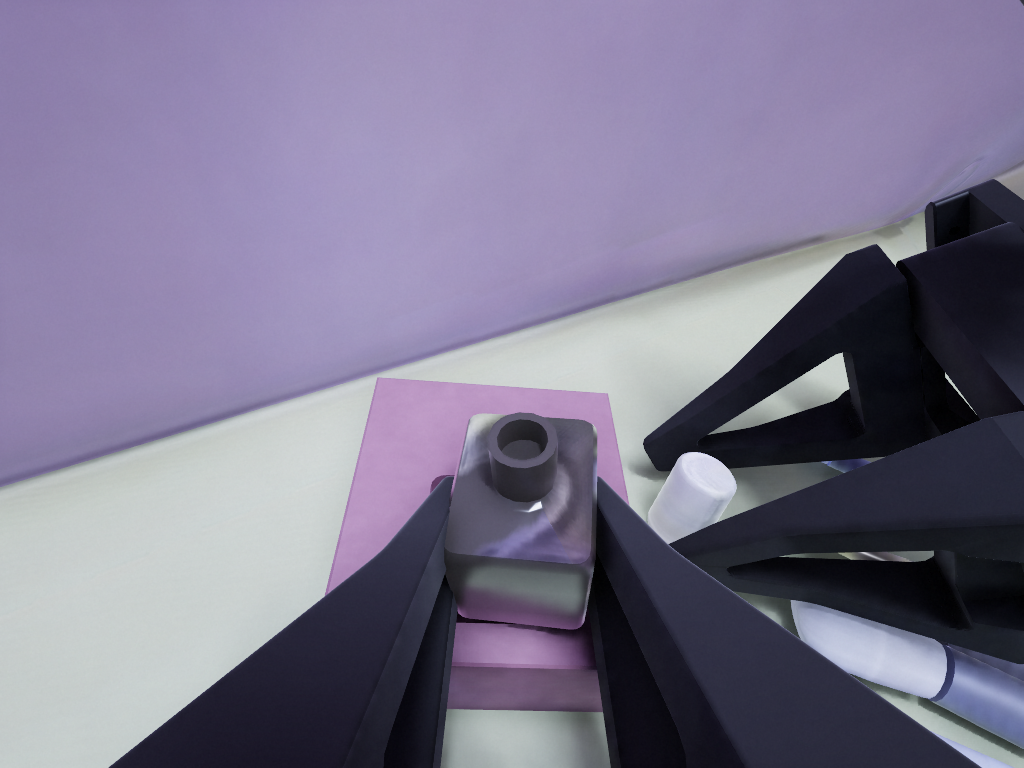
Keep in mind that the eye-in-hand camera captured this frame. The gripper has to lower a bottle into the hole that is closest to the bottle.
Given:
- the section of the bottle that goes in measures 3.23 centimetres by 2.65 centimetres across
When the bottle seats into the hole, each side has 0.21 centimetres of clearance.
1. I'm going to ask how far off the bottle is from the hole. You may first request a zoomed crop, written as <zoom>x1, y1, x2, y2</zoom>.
<zoom>290, 300, 730, 740</zoom>
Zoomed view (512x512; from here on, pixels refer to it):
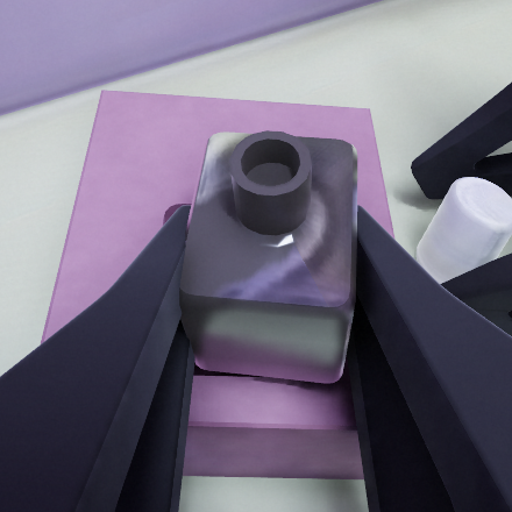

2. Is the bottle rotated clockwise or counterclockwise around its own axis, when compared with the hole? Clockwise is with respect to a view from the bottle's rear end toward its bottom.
clockwise

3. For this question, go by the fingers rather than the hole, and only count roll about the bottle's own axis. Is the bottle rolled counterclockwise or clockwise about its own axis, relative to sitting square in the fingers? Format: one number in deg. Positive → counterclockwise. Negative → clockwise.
-7

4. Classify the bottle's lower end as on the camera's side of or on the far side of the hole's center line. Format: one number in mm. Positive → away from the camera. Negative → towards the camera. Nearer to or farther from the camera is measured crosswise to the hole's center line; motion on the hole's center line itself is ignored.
-2.2

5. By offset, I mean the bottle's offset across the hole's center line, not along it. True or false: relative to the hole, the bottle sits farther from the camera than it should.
False

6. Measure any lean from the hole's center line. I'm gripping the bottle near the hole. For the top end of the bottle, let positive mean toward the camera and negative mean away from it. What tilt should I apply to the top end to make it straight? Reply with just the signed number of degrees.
-4

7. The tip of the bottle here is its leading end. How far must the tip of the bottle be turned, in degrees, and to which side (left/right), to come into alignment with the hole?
6 degrees, left

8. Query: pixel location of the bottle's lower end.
[275, 293]

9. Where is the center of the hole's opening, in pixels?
[235, 282]

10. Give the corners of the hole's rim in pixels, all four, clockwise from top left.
[165, 202], [306, 210], [319, 379], [145, 373]

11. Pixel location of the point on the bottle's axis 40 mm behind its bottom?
[279, 167]

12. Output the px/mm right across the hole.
5.1

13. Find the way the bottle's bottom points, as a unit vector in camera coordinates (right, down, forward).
[0.00, 0.68, 0.73]

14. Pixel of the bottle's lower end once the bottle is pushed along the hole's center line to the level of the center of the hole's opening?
[273, 301]

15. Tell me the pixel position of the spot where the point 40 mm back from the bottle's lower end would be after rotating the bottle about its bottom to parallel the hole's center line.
[310, 157]
